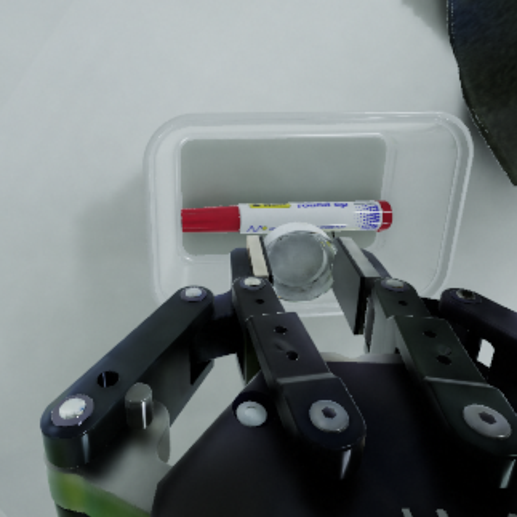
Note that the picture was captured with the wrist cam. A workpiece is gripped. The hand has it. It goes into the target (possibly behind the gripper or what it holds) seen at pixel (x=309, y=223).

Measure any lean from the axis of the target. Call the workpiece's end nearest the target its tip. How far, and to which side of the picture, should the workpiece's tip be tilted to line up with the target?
7° to the left

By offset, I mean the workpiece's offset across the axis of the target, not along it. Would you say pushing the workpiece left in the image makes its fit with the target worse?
Yes

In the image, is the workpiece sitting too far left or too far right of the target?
Left

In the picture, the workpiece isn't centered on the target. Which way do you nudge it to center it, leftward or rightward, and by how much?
Rightward, 21.7 mm
